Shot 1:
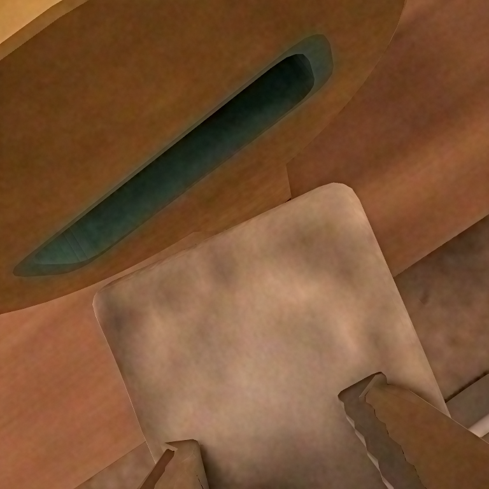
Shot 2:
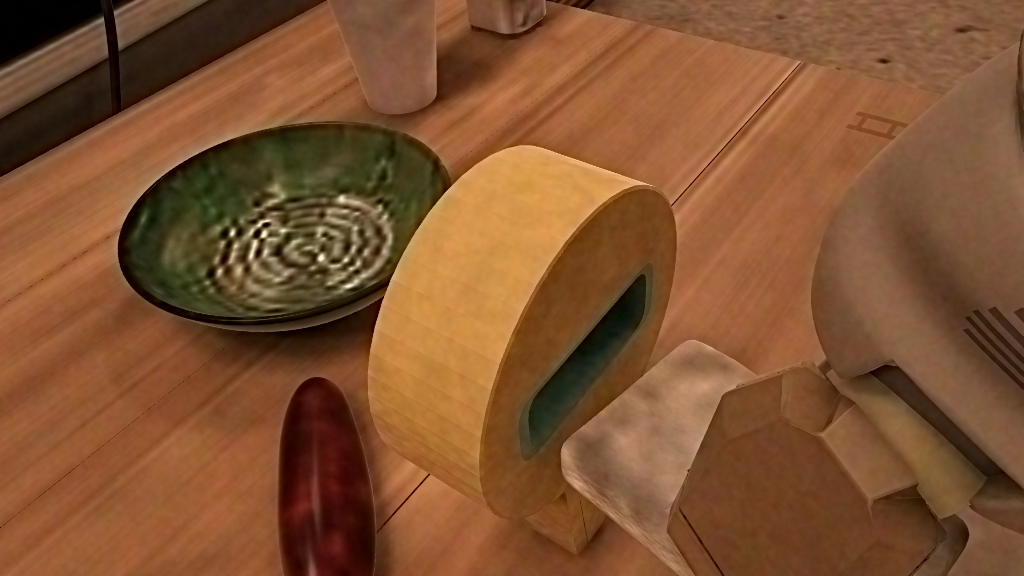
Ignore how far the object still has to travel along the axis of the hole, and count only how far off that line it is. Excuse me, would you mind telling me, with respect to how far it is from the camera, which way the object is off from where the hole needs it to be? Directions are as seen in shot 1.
Too far from the camera

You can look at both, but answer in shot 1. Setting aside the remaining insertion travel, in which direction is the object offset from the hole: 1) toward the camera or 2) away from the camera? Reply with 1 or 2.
2

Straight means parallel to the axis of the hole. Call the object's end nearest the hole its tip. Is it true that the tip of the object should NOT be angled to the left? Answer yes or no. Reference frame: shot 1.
no

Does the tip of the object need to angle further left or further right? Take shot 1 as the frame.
Further left

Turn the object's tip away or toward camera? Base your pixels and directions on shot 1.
away

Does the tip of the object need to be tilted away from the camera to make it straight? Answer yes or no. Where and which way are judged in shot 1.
yes
